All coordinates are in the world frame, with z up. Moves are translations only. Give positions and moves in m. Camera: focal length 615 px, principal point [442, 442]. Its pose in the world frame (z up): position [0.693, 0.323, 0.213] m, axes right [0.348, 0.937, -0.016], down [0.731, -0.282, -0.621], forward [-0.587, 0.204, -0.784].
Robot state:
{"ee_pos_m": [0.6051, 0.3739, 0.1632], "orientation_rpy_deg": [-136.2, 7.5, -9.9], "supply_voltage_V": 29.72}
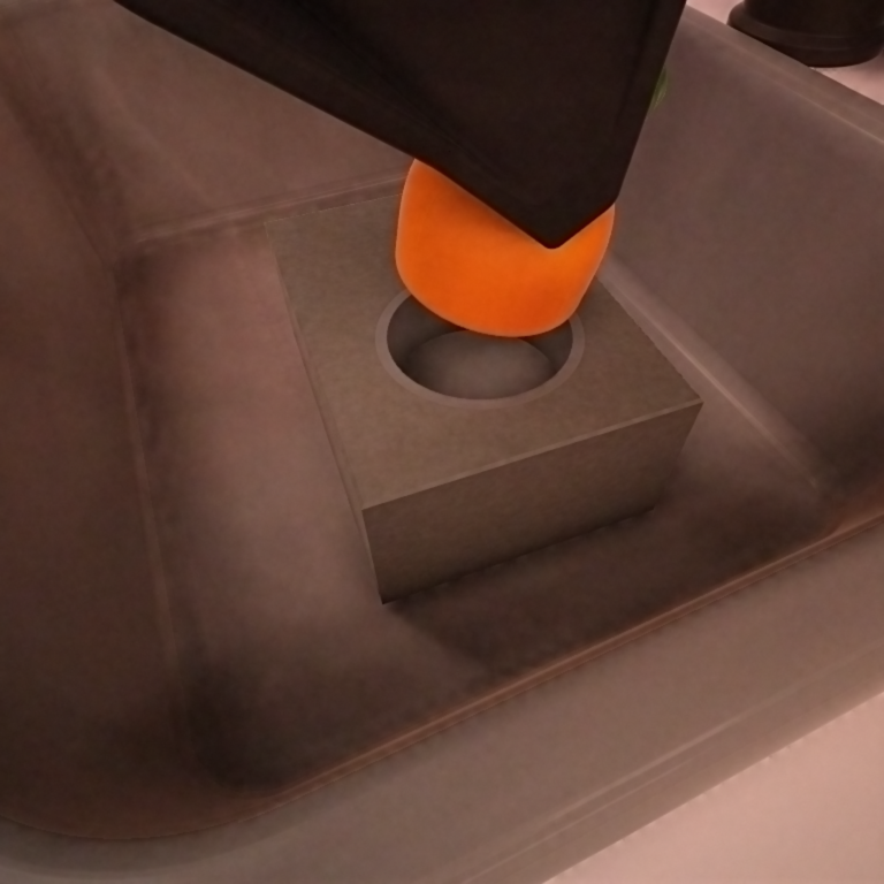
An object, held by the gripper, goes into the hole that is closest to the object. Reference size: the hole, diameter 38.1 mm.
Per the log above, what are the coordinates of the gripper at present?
[0.6051, 0.3739, 0.1632]

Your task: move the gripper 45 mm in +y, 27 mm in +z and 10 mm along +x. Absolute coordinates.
[0.6151, 0.4189, 0.1902]

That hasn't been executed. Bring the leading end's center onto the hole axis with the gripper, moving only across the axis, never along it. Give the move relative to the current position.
[0.0030, -0.0032, 0.0000]
